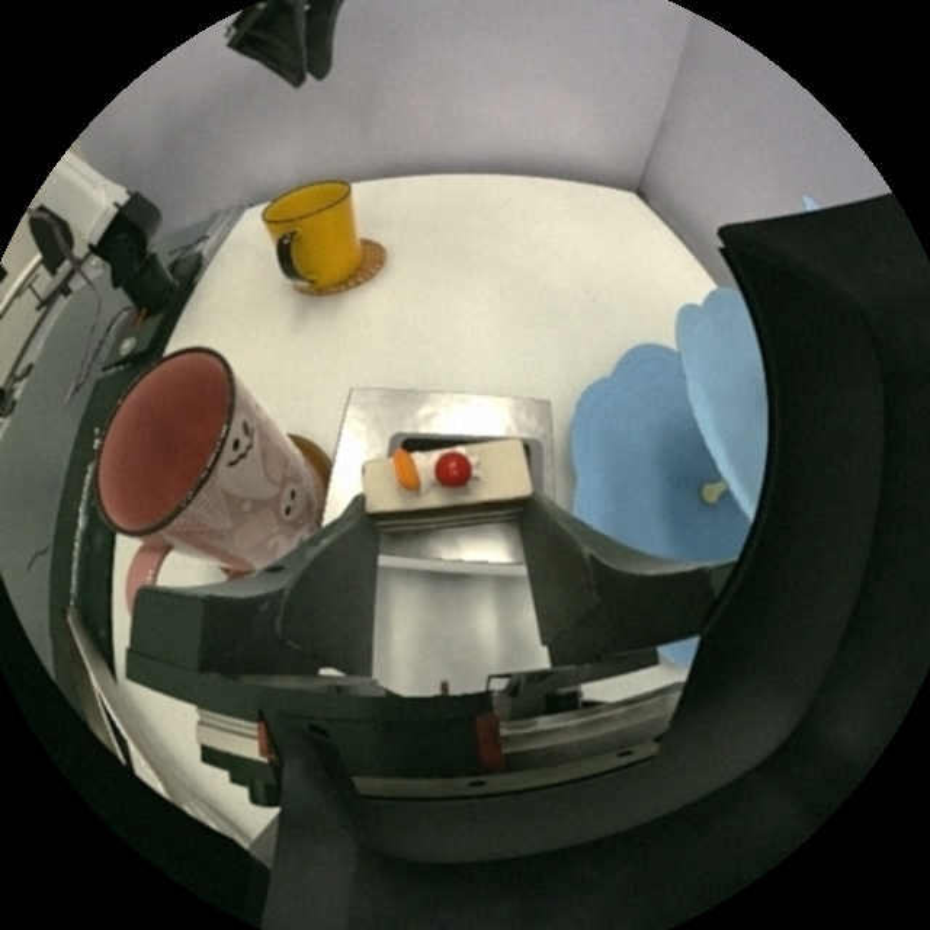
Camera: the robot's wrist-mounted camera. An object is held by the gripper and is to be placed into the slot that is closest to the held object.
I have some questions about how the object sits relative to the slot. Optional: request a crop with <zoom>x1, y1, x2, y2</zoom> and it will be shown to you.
<zoom>260, 380, 560, 680</zoom>
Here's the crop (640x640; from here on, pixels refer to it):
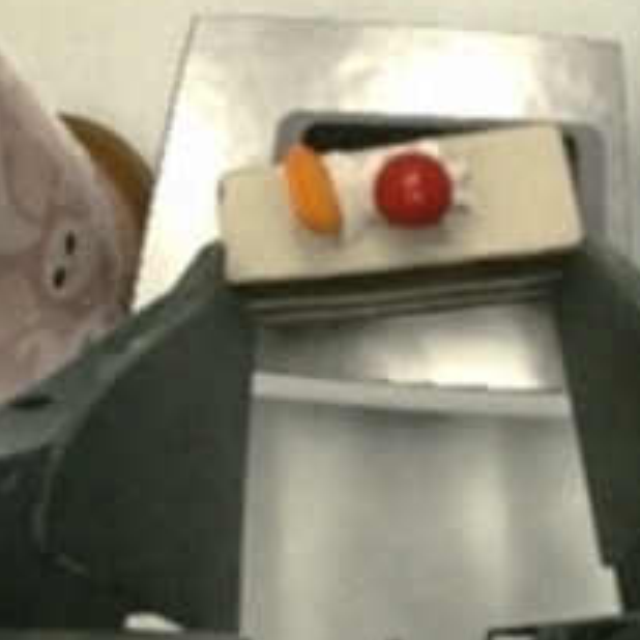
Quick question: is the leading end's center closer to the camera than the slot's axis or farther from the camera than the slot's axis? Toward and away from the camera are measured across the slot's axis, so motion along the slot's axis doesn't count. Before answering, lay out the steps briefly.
Leading end at (396, 263), slot at (438, 181)
Gap along the axis ≈ 6.1 mm
Pushed straight in, it lands at (397, 270)
Its miss has a component of 90.5 px closer to the camera
Scale that way ≈ 4.03 px/mm
Offset = 90.5 / 4.03 = 22.5 mm
Answer: Closer
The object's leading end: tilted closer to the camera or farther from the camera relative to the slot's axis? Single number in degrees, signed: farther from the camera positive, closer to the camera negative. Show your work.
Leading end at (396, 263)
50 mm back along its center line: (397, 167)
If it were straight, that would be at (391, 173)
The difference has a component of 6.4 px farther from the camera
At about 5.76 px/mm, that's 6.4 / 5.76 = 1.1 mm
Its top leans asin(1.1 / 50) = 1° that way, so its leading end points closer to the camera
Answer: -1
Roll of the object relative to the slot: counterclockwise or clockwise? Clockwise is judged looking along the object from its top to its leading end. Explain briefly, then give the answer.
Across its leading end, its midline runs from (252, 279) to (538, 245)
Matched to the slot, that would run from (253, 251) to (541, 273)
So it's rolled about 12° counterclockwise
Answer: Counterclockwise
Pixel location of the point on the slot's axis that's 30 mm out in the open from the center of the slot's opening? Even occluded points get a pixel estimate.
(443, 124)
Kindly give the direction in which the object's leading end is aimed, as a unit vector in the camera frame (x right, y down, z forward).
[-0.05, 0.41, 0.91]
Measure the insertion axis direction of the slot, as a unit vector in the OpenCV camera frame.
[-0.03, 0.39, 0.92]
